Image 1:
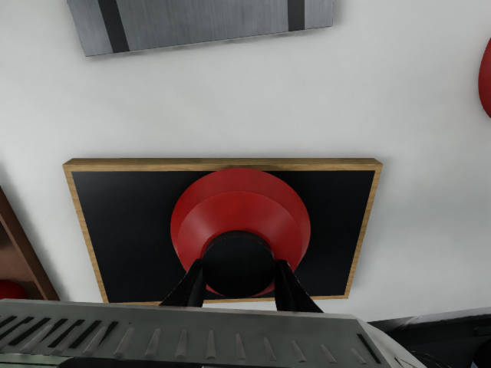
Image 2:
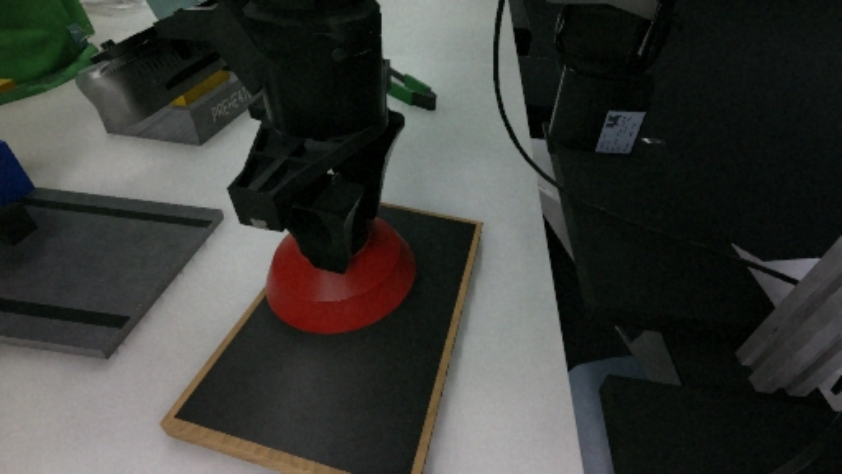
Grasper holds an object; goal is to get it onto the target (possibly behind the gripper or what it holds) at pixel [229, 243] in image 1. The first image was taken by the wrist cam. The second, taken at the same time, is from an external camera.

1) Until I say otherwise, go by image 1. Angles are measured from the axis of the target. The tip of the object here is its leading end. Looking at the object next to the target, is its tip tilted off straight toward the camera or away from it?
Its tip is tilted off away from the camera.
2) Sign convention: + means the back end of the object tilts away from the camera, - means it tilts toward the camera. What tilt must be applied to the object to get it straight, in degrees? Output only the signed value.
+5
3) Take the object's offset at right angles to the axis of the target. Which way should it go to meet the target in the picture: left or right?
Left
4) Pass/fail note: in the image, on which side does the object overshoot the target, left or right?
Right
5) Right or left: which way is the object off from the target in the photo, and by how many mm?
Right, 9 mm
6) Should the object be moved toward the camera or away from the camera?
away from the camera
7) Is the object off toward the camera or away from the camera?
toward the camera
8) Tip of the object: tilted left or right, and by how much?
Right by 4°
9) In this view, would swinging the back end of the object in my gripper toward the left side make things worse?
Yes
